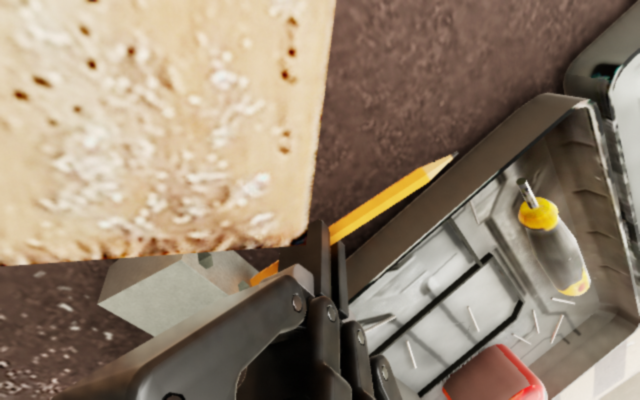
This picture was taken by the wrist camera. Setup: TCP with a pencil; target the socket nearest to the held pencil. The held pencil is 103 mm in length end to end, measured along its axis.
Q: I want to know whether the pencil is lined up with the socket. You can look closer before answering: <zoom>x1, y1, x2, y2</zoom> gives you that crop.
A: <zoom>210, 250, 310, 350</zoom>
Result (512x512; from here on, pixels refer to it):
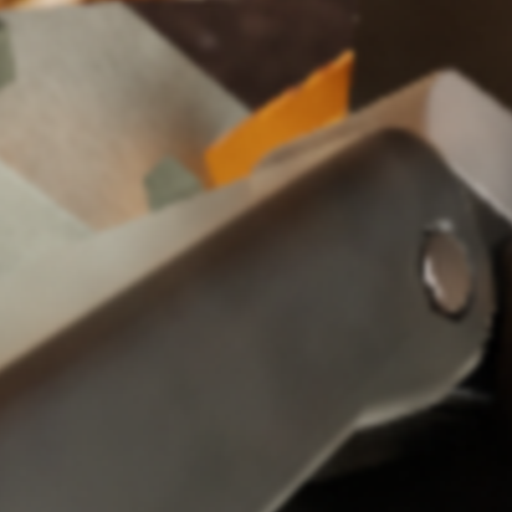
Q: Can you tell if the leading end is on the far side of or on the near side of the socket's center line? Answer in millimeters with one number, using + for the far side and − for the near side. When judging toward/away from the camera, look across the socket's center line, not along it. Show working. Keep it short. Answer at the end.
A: Leading end at [232, 177], socket at [177, 205]
Gap along the axis ≈ 2.1 mm
Pushed straight in, it lands at [214, 185]
Its miss has a component of 41.2 px to the far side
Scale that way ≈ 6.93 px/mm
Offset = 41.2 / 6.93 = 5.9 mm
Final answer: 5.9
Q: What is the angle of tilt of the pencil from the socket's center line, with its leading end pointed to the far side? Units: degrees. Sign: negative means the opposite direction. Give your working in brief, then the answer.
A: Leading end at [232, 177]
10 mm back along its center line: [322, 118]
If it were straight, that would be at [323, 136]
The difference has a component of 8.8 px to the far side
At about 6.1 px/mm, that's 8.8 / 6.1 = 1.4 mm
Its back end leans asin(1.4 / 10) = 8° that way, so its leading end points to the near side
Final answer: -8
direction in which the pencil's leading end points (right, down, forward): [-0.82, 0.55, 0.17]
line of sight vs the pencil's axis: 65°
